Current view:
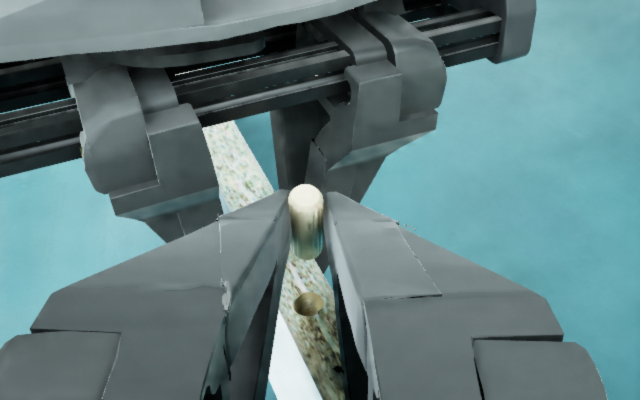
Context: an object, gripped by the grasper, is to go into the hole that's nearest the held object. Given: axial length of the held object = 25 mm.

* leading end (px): (306, 250)
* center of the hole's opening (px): (308, 303)
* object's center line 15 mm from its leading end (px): (306, 217)
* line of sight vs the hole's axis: 41°
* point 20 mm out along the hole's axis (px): (306, 248)
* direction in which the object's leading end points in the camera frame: [-0.01, 0.57, 0.82]
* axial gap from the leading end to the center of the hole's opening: 15.3 mm
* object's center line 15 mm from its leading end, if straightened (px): (304, 205)
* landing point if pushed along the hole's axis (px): (308, 291)
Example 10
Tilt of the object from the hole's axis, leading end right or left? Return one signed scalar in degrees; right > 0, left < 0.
-1
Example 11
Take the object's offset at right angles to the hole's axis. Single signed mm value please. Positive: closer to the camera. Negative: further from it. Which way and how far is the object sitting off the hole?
-4.3
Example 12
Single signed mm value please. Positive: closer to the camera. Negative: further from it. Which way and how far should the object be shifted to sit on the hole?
4.3
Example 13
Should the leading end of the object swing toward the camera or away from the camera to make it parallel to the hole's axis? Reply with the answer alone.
toward
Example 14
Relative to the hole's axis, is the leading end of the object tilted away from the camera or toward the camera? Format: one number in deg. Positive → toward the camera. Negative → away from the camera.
-15
